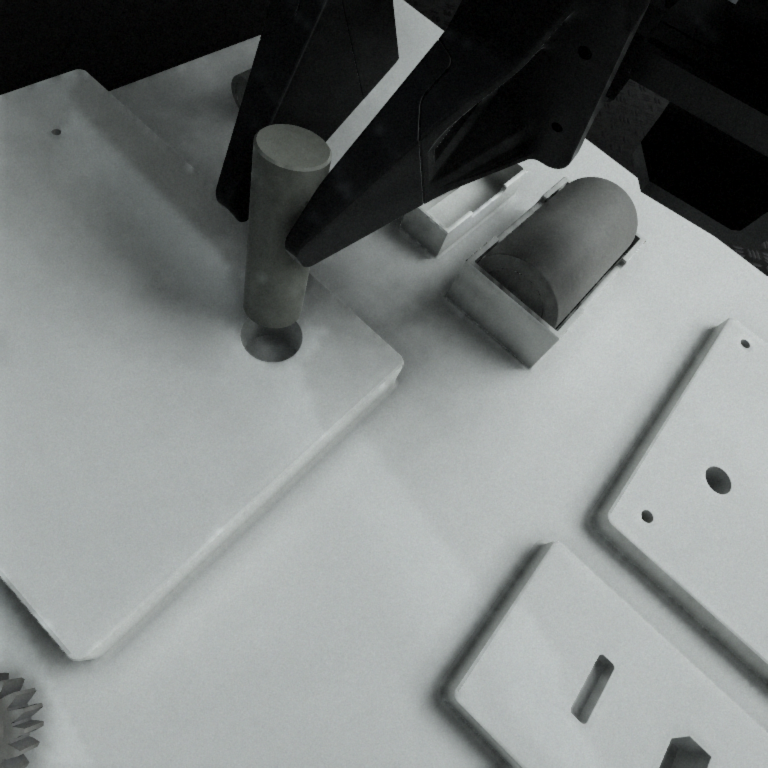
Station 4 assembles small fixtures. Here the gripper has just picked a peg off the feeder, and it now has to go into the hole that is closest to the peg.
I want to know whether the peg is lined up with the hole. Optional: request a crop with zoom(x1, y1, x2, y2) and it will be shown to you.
zoom(70, 120, 430, 480)
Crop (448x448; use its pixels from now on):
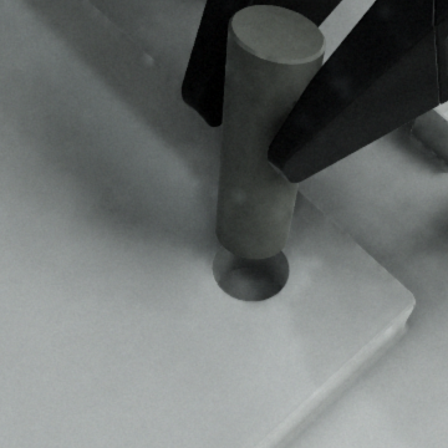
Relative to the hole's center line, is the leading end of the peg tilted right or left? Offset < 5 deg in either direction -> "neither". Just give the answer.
neither
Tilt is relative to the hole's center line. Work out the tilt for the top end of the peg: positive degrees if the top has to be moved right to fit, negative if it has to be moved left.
-3°
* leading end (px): (252, 233)
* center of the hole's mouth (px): (251, 268)
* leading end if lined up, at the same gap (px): (251, 261)
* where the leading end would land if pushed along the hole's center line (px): (251, 240)
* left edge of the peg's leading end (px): (215, 229)
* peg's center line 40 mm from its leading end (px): (272, 81)
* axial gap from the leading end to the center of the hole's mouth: 2.9 mm
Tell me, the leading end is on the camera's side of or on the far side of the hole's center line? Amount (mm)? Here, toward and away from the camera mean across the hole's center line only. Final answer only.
far side, 7.5 mm
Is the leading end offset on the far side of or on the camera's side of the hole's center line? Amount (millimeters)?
far side, 7.5 mm
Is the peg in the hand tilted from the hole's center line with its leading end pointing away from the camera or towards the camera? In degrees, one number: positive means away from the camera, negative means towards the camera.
-8
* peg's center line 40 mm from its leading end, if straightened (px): (259, 101)
